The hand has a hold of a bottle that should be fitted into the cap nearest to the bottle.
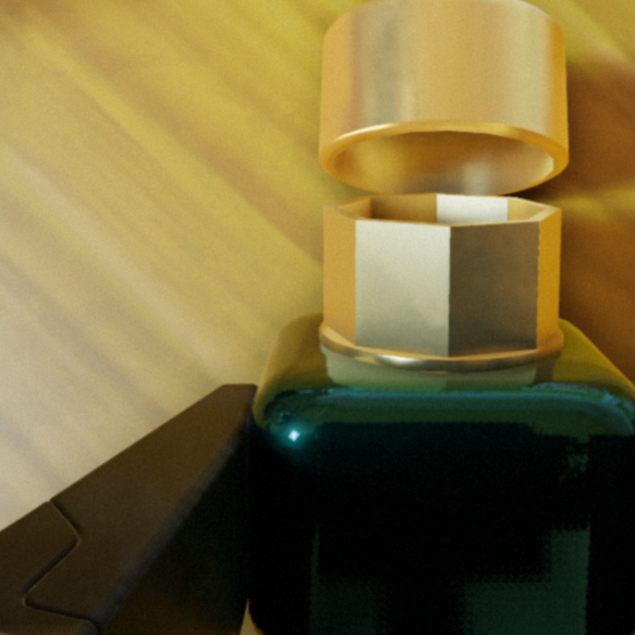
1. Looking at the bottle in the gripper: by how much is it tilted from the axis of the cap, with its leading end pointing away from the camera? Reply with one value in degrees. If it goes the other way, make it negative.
-22
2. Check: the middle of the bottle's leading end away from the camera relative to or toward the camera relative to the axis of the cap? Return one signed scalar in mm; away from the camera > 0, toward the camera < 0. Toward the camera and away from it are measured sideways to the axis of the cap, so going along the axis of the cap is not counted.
-13
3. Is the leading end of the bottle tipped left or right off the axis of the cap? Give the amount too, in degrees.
1 degree right
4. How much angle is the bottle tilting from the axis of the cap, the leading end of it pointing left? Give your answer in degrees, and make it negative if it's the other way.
-1
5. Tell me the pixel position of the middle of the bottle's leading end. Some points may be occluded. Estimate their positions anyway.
[442, 204]
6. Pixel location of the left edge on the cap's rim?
[332, 167]
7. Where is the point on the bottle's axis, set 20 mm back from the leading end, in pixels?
[438, 385]
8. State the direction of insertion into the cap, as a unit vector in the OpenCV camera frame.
[0.02, -0.96, 0.28]
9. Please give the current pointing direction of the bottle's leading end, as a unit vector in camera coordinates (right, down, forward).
[0.02, -0.99, -0.10]
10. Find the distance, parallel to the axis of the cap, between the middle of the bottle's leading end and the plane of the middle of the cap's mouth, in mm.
8 mm
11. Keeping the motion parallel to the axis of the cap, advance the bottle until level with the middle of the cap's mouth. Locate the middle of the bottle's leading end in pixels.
[442, 133]
